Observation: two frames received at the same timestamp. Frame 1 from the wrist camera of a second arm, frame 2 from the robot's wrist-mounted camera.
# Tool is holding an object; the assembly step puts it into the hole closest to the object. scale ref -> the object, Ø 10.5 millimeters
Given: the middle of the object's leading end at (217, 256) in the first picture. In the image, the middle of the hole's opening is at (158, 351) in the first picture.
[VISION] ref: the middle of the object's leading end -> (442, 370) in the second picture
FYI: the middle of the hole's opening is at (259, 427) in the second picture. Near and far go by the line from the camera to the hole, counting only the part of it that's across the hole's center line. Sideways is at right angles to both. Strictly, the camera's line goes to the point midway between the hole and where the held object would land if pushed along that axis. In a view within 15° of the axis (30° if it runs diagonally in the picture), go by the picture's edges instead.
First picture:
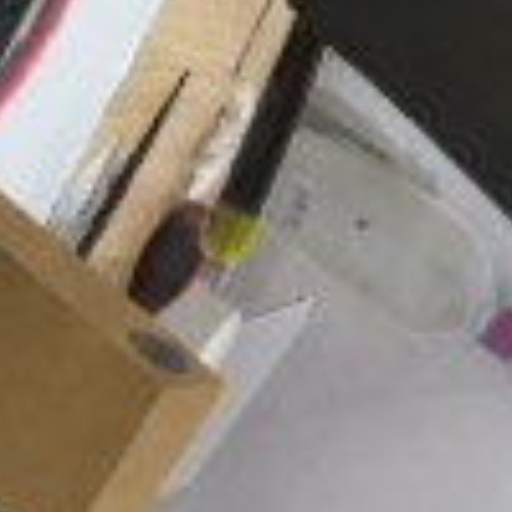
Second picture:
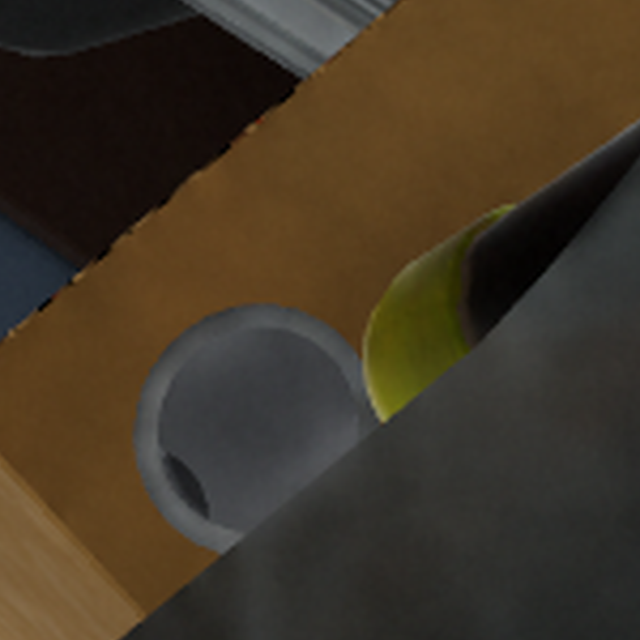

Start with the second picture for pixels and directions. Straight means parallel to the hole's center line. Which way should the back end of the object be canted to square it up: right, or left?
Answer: It should be canted left.
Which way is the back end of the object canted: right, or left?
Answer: It's canted right.
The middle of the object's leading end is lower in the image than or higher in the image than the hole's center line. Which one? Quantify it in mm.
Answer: lower, 1.4 mm
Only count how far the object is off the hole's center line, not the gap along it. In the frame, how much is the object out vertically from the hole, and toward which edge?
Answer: 1.4 mm, toward the bottom edge
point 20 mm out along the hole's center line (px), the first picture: (204, 273)
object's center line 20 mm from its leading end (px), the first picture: (254, 168)
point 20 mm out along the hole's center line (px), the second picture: (362, 349)
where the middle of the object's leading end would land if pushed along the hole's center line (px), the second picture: (311, 458)
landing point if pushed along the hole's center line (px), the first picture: (163, 348)
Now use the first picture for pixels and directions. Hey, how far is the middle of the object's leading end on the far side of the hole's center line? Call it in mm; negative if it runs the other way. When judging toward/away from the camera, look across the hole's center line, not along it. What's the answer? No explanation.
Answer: 3.5
